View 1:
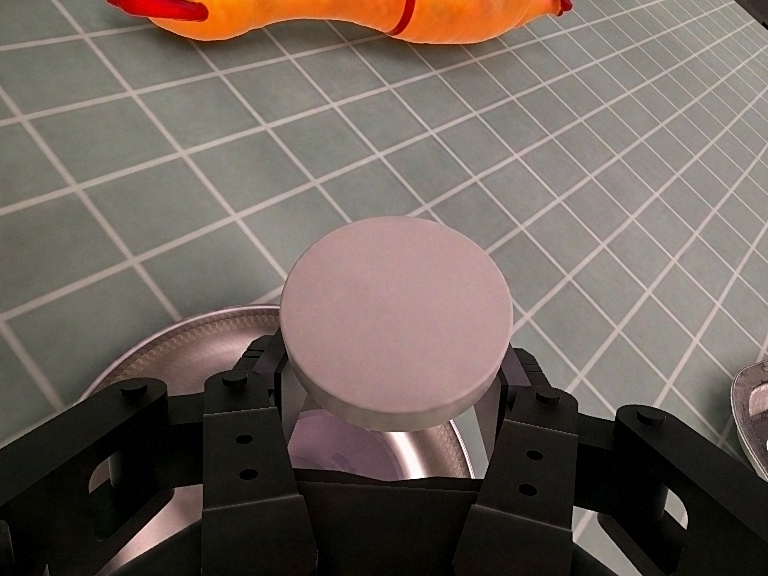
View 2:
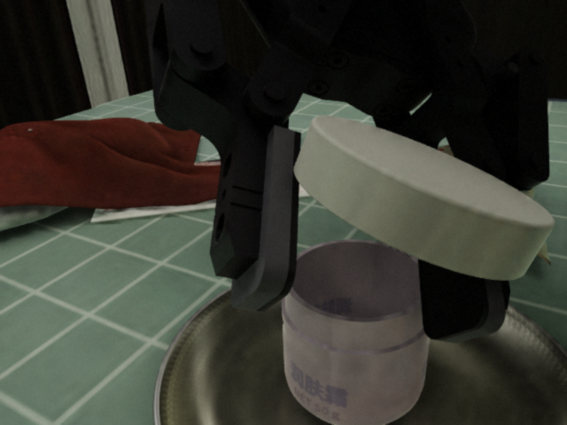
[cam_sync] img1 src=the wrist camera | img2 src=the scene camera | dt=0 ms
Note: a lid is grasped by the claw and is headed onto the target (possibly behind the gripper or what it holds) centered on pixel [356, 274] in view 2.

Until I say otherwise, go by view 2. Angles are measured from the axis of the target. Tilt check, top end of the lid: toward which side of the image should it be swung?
Left
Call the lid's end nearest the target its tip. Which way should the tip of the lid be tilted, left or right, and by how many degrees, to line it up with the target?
Right, 20.9 degrees
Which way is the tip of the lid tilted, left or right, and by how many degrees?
Left, 20.9 degrees
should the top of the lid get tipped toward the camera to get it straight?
yes
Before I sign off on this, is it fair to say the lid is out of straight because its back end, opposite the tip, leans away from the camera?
Yes
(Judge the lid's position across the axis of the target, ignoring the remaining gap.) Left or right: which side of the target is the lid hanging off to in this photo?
right
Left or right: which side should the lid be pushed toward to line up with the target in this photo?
left
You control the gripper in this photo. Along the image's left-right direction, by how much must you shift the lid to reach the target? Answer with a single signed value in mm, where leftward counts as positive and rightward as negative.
+11.6 mm
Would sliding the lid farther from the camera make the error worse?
No
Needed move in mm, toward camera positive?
-28.6 mm
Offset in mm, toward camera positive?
28.6 mm
